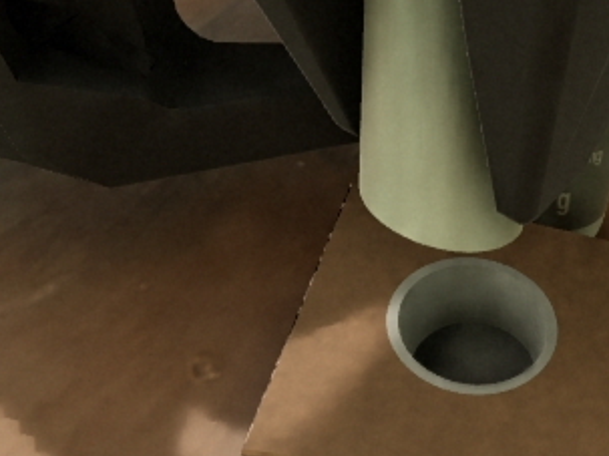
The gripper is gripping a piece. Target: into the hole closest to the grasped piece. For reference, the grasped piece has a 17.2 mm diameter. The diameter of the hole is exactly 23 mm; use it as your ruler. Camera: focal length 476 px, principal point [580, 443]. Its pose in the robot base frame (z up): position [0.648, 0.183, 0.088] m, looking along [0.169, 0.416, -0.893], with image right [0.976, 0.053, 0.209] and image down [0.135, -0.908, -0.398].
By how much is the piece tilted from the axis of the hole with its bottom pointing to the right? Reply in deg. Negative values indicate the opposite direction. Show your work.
Bottom at [445, 204]
10 mm back along its center line: [454, 102]
If it were straight, that would be at [441, 111]
The difference has a component of 13.6 px to the right
At about 11.37 px/mm, that's 13.6 / 11.37 = 1.2 mm
Its top leans asin(1.2 / 10) = 7° that way, so its bottom points to the left
So: -7
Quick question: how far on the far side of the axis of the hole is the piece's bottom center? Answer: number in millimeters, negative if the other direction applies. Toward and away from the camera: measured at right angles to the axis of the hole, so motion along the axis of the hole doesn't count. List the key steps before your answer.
Bottom at [445, 204], hole at [475, 321]
Gap along the axis ≈ 23.6 mm
Pushed straight in, it lands at [452, 334]
Its miss has a component of 13.7 px nearer to the camera
Scale that way ≈ 5.29 px/mm
Offset = 13.7 / 5.29 = 2.6 mm
So: -2.6
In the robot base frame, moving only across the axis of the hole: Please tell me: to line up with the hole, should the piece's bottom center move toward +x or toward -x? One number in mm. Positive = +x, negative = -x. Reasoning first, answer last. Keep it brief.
Move to the right ≈ 3.5 mm, along [0.99, 0.16, 0.00]
Move further from the camera ≈ 2.6 mm, along [-0.16, 0.99, 0.00]
x: 3.5 × 0.99 + 2.6 × -0.16 = 3.0 mm
So: 3.0
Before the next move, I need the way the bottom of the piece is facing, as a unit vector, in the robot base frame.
[-0.09, -0.21, -0.97]
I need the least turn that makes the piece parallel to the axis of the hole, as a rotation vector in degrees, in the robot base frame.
[12, -5, 0]
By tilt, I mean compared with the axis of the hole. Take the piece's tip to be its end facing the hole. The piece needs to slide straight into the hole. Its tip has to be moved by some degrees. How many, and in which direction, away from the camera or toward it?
11 degrees, away from the camera.
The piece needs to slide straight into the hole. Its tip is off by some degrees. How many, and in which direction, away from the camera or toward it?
11 degrees, toward the camera.
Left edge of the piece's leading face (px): [360, 186]
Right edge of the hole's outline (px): [547, 324]
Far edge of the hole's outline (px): [473, 265]
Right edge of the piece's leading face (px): [522, 220]
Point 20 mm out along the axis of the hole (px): [477, 217]
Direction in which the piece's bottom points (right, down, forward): [-0.30, 0.57, 0.77]
